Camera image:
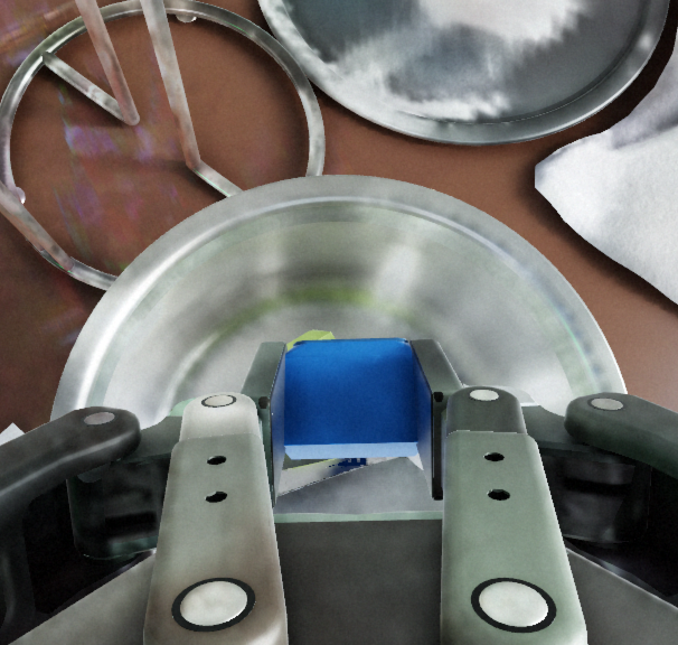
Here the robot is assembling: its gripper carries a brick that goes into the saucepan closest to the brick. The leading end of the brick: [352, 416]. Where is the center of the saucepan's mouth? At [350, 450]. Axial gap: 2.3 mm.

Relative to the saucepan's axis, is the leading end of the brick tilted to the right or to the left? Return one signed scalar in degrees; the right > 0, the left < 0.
5.7
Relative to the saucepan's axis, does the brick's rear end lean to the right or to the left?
left
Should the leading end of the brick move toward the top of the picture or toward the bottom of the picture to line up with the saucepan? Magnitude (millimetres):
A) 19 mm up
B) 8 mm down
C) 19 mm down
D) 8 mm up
B
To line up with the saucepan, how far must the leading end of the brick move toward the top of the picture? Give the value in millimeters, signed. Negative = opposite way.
-8
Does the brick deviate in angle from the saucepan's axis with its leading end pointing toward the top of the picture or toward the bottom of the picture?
down
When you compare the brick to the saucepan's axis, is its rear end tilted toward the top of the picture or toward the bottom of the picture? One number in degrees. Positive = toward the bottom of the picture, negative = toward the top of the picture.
-2.5
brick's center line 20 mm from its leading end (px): [352, 403]
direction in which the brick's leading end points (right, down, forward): [0.03, 0.28, 0.96]
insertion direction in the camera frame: [-0.07, 0.24, 0.97]
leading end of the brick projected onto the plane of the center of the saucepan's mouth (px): [351, 417]
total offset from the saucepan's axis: 8 mm
